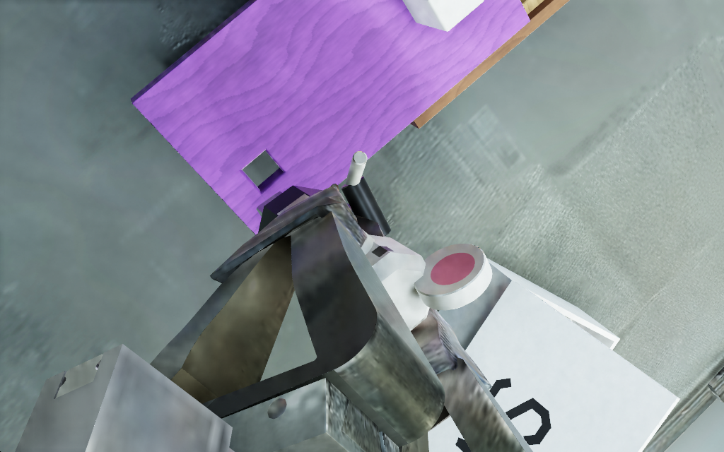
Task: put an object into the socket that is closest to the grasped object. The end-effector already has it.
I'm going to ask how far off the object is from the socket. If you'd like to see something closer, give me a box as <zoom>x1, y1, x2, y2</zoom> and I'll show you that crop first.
<zoom>200, 100, 320, 220</zoom>
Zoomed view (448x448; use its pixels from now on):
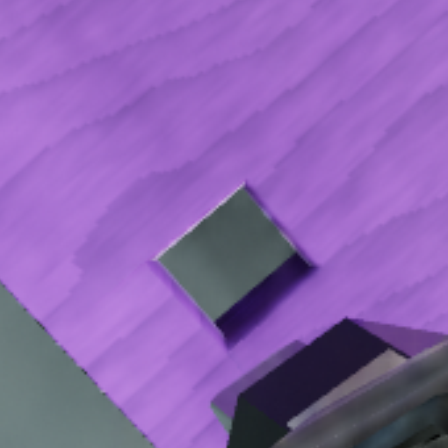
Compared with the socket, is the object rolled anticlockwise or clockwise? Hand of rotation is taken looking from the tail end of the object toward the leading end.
Clockwise
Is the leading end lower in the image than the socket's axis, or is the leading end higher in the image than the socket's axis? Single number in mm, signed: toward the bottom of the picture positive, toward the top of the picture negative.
4.8
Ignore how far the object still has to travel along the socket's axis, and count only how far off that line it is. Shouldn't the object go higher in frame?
Yes
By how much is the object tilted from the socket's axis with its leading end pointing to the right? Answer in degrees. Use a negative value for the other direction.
-5
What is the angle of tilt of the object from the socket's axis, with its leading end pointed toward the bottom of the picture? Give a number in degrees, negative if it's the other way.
5
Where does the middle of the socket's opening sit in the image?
(236,265)
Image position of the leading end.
(265,402)
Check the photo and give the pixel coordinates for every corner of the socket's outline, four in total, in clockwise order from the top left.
(154,261), (246,184), (317,268), (227,345)
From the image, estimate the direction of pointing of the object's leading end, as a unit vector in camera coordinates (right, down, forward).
[-0.46, -0.28, 0.84]
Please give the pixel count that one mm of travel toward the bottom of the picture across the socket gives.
9.7
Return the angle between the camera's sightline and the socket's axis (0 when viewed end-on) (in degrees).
23°
